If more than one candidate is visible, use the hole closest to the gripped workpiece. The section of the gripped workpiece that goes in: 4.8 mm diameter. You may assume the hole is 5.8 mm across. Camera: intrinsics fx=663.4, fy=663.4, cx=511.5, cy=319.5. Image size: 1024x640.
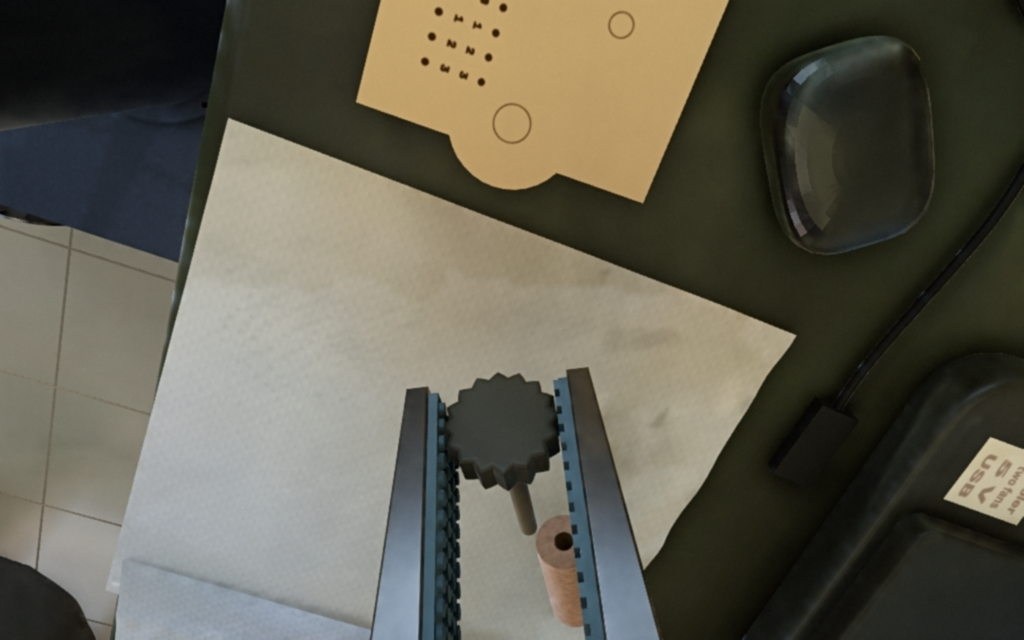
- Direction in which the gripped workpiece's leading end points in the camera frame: [0.12, 0.62, 0.78]
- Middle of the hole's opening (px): x=563, y=541
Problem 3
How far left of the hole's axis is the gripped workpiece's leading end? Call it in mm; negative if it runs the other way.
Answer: +9.2
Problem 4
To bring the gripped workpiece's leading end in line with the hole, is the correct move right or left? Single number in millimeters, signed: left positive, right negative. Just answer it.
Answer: -9.2
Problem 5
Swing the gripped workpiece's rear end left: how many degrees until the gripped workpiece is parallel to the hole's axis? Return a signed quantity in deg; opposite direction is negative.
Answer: 0
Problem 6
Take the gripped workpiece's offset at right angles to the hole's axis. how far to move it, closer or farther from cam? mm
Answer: farther, 4.2 mm
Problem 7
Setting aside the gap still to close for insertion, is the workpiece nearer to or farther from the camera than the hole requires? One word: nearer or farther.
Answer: nearer
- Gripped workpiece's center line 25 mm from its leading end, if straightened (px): x=517, y=486
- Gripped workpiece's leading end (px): x=528, y=527
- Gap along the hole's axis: 24.4 mm
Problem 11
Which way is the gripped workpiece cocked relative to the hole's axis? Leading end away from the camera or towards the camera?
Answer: Away
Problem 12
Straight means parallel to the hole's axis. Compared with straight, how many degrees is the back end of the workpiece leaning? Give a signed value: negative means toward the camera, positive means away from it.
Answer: -3°
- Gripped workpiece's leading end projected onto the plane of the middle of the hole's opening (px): x=537, y=561
